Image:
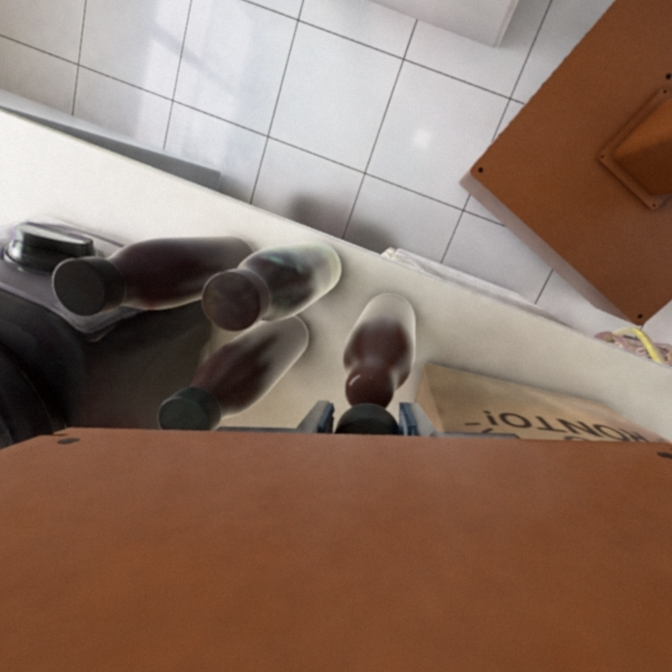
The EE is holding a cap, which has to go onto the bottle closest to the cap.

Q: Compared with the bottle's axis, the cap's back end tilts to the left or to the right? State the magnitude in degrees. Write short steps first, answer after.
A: Leading end at [368, 432]
10 mm back along its center line: [366, 443]
If it were straight, that would be at [365, 444]
The difference has a component of 0.3 px to the right
At about 2.16 px/mm, that's 0.3 / 2.16 = 0.1 mm
Its back end leans asin(0.1 / 10) = 1° that way, so its leading end points to the left
Answer: right, 1°
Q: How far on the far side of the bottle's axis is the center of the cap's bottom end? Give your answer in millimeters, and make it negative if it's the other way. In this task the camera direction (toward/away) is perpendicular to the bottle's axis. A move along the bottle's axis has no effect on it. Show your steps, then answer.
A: Leading end at [368, 432], bottle at [367, 395]
Gap along the axis ≈ 14.5 mm
Pushed straight on, it lands at [371, 417]
Its miss has a component of 20.4 px further from the camera
Scale that way ≈ 1.72 px/mm
Offset = 20.4 / 1.72 = 11.9 mm
Answer: +11.9
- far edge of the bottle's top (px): [363, 413]
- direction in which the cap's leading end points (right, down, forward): [0.11, -0.23, 0.97]
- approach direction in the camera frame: [0.12, -0.24, 0.96]
